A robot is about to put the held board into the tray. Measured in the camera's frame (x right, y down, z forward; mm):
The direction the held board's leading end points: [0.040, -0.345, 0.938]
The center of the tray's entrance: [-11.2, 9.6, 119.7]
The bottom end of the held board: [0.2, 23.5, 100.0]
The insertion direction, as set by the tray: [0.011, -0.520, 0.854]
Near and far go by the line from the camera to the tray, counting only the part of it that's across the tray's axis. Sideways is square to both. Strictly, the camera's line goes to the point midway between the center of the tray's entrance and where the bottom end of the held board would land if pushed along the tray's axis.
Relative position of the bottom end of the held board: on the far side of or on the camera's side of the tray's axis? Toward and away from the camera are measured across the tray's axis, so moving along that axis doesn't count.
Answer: far side

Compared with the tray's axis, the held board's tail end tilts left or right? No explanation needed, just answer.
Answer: left

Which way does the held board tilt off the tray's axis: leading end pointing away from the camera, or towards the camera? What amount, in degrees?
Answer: 11° away

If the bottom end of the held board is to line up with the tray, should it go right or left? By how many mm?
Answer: 11.7 mm left
